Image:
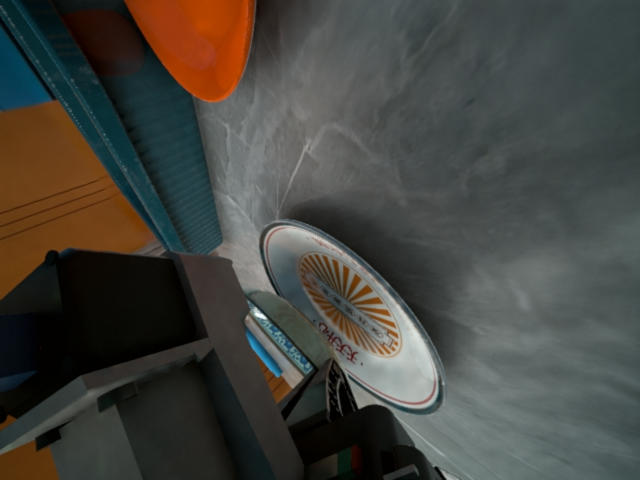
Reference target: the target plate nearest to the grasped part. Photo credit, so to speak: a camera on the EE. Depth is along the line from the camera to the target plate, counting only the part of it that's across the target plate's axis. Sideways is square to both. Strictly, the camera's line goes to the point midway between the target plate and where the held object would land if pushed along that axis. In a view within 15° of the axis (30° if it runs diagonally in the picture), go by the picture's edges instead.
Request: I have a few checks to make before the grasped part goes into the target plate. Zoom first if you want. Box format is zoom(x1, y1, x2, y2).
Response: zoom(200, 130, 540, 470)
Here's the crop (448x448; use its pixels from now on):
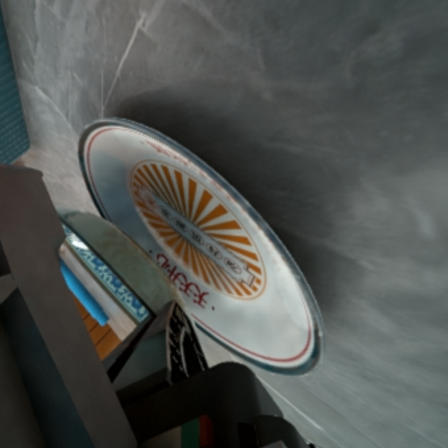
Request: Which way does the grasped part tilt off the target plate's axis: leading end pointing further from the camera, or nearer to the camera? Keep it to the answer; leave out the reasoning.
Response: nearer
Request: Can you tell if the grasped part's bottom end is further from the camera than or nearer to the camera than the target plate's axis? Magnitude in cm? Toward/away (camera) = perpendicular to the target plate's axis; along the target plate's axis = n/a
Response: Unclear from this view: somewhere between 2.50 cm further and 3.50 cm further. A closer look or another angle would help.
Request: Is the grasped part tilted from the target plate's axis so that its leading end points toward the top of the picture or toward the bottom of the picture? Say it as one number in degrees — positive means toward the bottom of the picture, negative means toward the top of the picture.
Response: -3.2
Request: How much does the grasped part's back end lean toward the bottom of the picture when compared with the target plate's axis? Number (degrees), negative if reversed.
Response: 3.2
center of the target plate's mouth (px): (169, 249)
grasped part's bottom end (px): (140, 262)
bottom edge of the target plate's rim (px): (281, 372)
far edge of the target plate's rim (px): (142, 273)
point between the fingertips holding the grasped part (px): (172, 314)
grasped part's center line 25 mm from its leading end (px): (113, 291)
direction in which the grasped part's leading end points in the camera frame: [0.67, -0.60, 0.45]
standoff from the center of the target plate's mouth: 0.96 cm
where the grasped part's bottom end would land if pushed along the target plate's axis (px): (150, 252)
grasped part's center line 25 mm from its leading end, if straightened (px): (111, 289)
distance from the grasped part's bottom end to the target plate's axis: 3.39 cm
